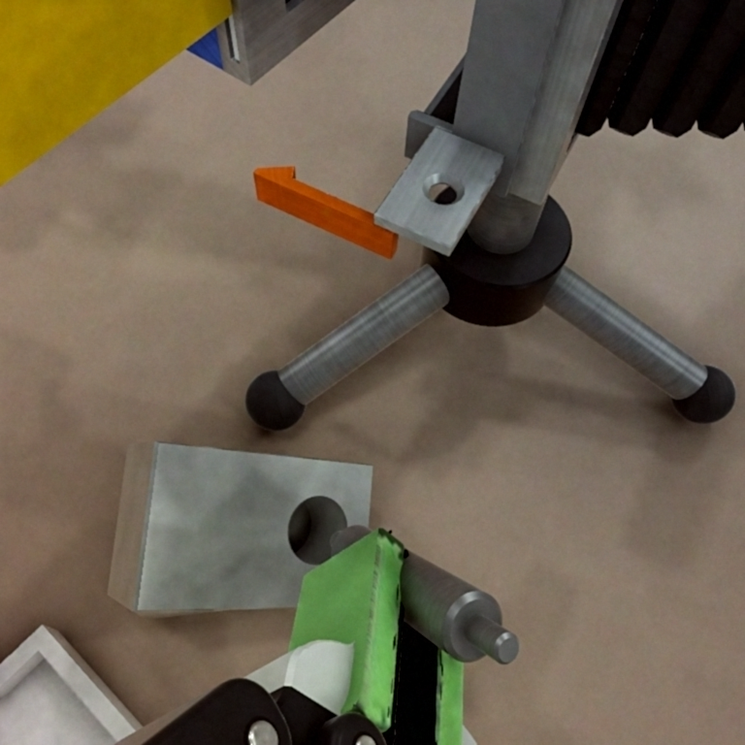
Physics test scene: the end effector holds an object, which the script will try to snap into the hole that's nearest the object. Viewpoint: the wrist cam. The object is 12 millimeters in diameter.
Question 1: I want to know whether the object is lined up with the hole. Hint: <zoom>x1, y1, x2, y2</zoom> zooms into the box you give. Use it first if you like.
<zoom>180, 400, 470, 690</zoom>
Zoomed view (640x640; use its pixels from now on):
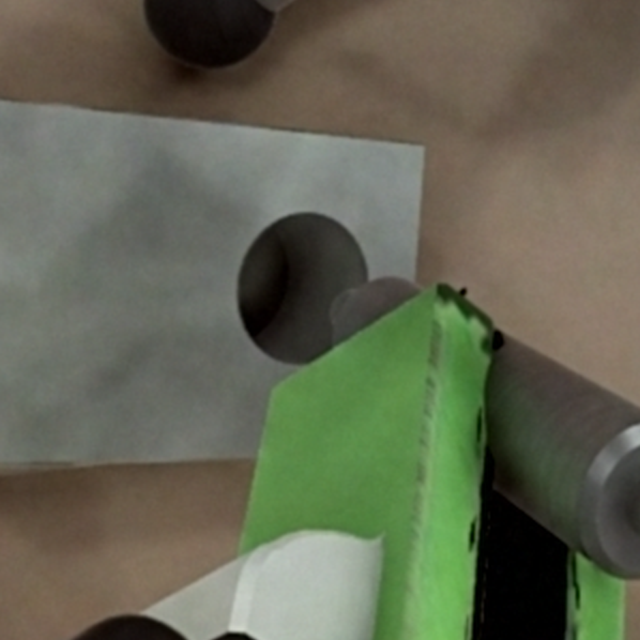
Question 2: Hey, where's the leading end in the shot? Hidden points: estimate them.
(349, 310)
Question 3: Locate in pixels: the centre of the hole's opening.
(304, 287)
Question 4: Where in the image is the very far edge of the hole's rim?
(367, 298)
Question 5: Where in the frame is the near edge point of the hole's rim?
(238, 276)
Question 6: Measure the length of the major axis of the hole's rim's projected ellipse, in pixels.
154 px
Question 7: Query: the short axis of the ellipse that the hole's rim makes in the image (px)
131 px
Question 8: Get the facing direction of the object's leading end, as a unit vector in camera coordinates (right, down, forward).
[-0.42, -0.03, 0.90]
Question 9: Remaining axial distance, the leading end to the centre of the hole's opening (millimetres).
15 mm
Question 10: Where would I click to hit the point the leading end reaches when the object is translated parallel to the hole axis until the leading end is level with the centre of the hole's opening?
(286, 299)
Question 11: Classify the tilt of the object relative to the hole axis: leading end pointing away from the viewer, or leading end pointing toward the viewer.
away
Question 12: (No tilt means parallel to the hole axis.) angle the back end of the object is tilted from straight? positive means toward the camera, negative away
+6°
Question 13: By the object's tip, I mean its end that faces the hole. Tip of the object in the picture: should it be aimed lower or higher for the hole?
lower
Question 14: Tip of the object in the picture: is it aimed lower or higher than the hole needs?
higher
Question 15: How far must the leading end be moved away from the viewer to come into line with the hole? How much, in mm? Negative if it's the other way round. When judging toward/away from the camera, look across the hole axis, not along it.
2
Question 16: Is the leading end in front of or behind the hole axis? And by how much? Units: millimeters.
in front, 2 mm
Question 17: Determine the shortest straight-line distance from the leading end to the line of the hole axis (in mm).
3 mm
